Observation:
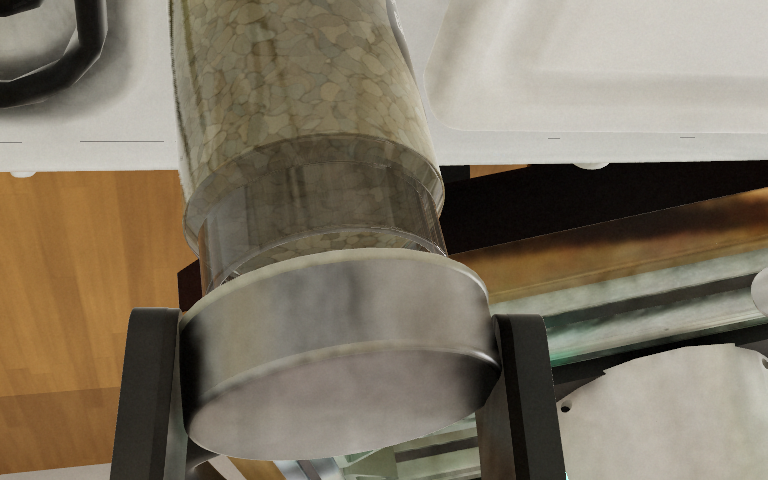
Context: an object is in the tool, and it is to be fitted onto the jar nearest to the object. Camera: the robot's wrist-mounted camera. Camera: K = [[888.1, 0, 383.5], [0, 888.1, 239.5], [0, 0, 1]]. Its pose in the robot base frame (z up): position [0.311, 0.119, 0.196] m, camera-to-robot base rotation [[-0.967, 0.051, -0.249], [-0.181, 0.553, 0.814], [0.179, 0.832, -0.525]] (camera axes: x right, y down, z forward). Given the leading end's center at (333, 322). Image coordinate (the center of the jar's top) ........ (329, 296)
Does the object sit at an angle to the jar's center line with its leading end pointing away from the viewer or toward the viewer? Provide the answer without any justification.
Toward

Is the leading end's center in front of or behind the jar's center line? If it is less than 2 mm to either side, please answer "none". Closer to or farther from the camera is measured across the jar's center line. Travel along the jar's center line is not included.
In front

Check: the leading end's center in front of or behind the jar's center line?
In front

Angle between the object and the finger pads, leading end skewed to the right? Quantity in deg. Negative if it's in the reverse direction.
-8

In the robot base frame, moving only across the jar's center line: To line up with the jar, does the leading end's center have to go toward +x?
No

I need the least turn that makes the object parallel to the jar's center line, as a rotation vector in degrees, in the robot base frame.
[3, 0, 0]

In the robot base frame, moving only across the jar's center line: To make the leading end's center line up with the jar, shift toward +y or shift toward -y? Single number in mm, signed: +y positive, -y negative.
5.0

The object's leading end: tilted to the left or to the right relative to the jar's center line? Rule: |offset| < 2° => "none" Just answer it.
none

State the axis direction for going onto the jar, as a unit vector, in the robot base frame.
[0.00, 0.00, -1.00]
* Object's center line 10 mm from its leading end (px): (344, 387)
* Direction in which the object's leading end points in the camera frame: [-0.17, -0.86, 0.47]
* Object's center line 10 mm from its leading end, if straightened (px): (344, 385)
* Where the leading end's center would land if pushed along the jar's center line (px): (326, 279)
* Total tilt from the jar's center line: 4°
